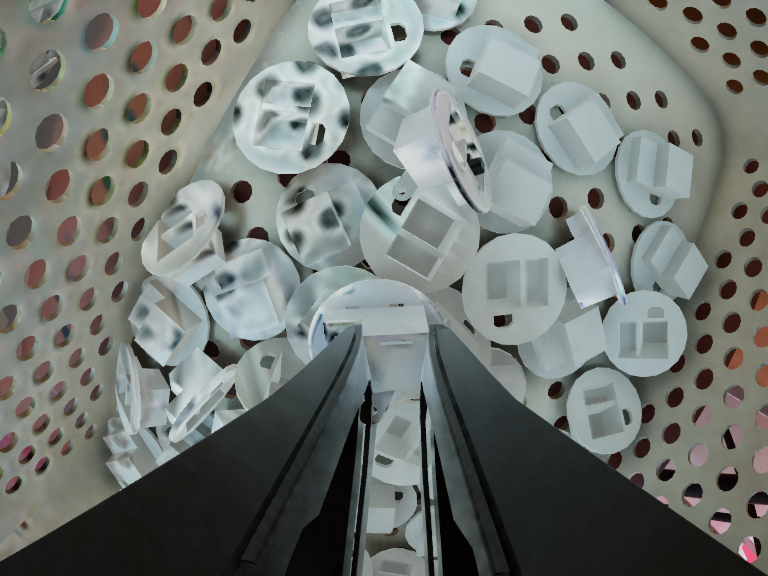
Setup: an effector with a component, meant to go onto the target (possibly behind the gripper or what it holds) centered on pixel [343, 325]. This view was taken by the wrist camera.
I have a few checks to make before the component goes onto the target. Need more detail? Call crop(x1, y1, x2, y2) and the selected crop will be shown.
crop(190, 180, 540, 530)
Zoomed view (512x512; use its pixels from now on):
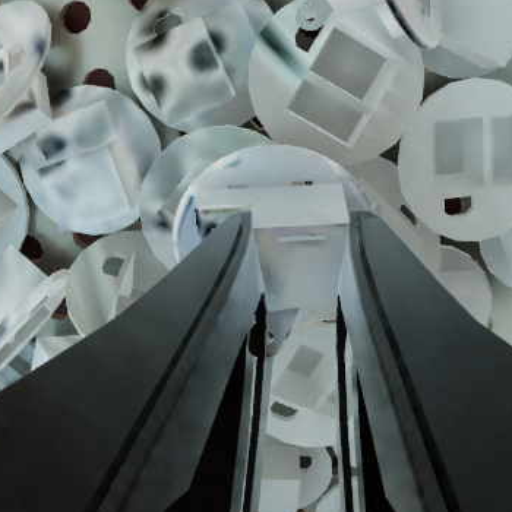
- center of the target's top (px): [223, 212]
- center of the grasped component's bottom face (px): [274, 236]
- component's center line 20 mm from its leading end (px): [276, 305]
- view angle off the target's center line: 16.9°
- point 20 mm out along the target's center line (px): [214, 247]
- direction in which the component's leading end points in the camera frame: [-0.03, -0.35, 0.94]
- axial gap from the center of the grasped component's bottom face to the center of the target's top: 0.0142 m
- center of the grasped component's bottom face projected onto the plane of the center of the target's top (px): [273, 212]
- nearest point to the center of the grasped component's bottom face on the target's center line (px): [217, 236]
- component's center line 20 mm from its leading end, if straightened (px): [277, 284]

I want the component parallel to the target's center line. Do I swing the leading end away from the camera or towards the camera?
away

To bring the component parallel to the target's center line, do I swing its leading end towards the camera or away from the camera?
away

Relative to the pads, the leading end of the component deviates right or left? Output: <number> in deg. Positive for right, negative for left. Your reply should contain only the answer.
-4.0
